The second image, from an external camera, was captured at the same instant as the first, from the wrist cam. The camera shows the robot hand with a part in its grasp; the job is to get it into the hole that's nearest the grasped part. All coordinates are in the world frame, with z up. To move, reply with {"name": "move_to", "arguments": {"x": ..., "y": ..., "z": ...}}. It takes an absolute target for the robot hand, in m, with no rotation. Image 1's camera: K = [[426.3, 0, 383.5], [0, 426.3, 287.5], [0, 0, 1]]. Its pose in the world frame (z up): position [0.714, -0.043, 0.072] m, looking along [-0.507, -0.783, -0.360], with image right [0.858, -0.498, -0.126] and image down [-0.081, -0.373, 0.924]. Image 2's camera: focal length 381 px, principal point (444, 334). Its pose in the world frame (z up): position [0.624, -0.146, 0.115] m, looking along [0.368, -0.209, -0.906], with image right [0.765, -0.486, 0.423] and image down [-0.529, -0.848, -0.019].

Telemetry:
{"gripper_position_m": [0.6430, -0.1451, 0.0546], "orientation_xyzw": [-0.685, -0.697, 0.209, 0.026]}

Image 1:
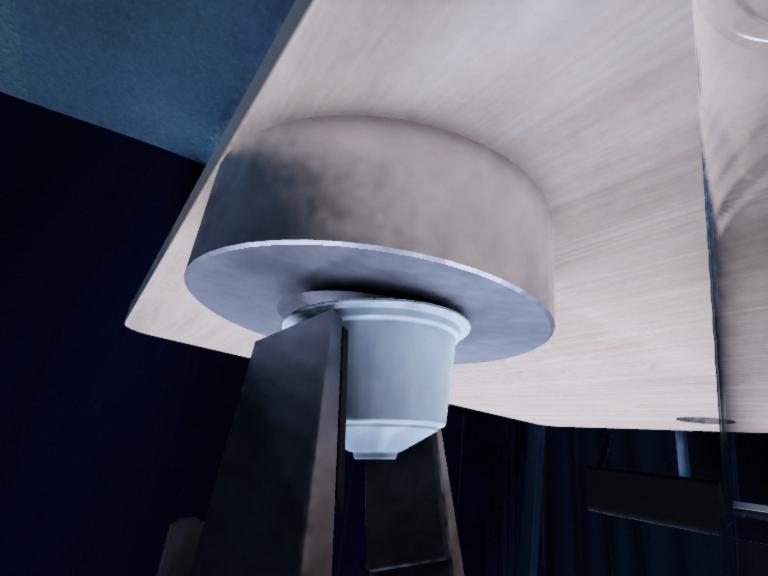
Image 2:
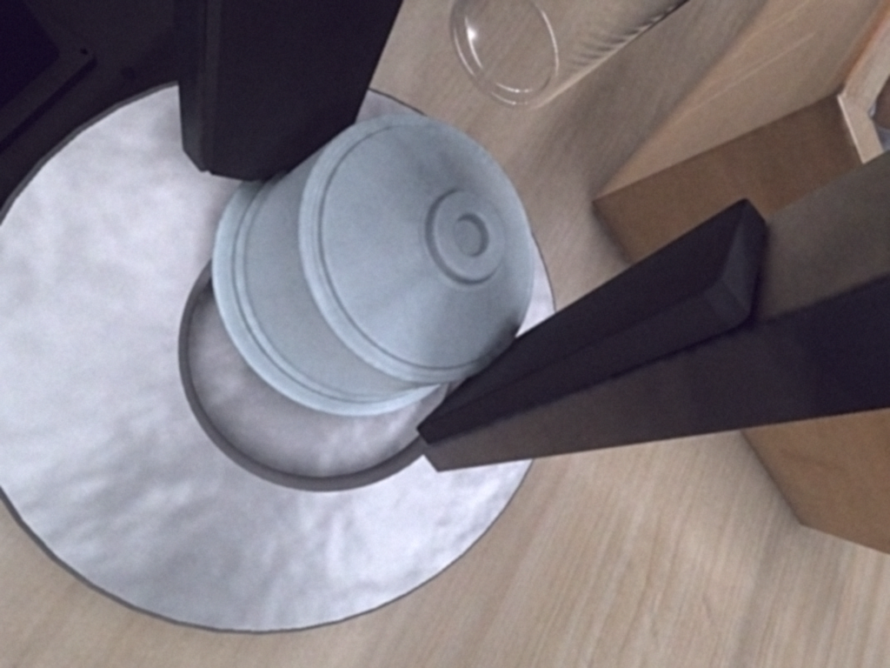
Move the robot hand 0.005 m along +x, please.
{"name": "move_to", "arguments": {"x": 0.6480, "y": -0.1451, "z": 0.0546}}

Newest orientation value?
[-0.685, -0.697, 0.209, 0.026]

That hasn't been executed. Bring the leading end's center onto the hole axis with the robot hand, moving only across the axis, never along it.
{"name": "move_to", "arguments": {"x": 0.6332, "y": -0.1549, "z": 0.0546}}
